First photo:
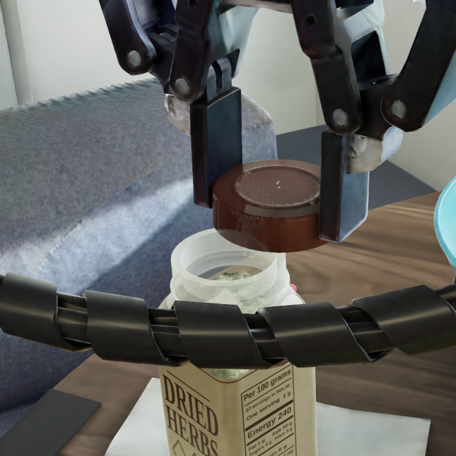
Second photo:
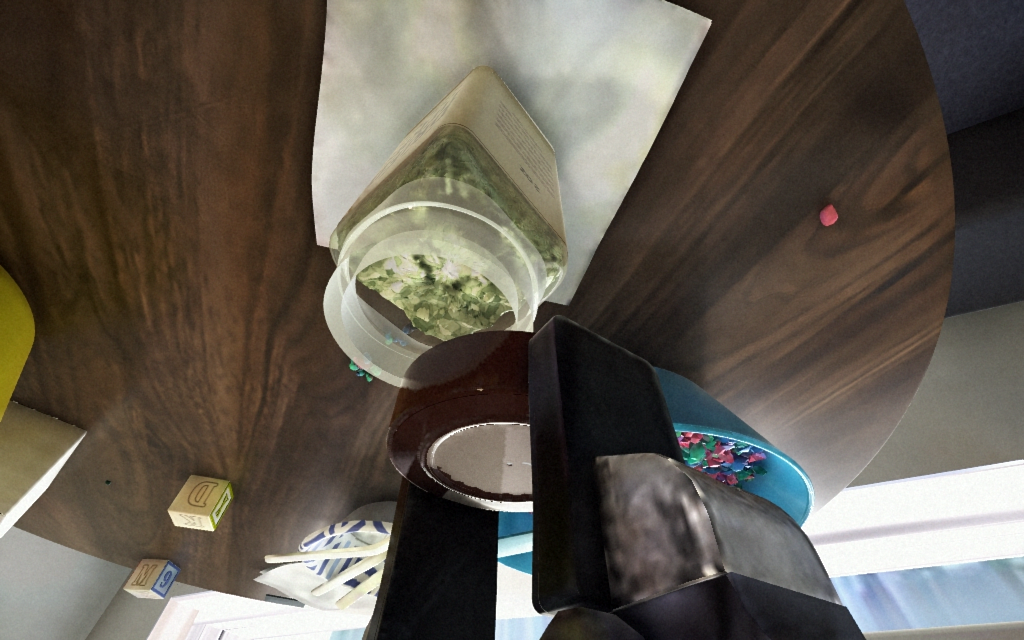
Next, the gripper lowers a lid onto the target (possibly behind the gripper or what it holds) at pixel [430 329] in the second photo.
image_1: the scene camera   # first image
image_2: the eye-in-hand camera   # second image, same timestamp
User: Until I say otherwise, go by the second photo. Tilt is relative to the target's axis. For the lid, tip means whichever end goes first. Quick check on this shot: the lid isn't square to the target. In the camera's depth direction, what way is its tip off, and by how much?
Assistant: Toward the camera, 3°
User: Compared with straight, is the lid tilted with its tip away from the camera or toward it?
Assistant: It's tilted with its tip toward the camera.
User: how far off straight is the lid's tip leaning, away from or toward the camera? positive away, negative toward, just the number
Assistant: -3°
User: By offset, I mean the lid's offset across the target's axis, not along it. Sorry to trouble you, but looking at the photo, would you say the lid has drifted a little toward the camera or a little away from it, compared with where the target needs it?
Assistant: away
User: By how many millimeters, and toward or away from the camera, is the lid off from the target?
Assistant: 15 mm away from the camera.
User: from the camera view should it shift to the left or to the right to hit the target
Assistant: to the left
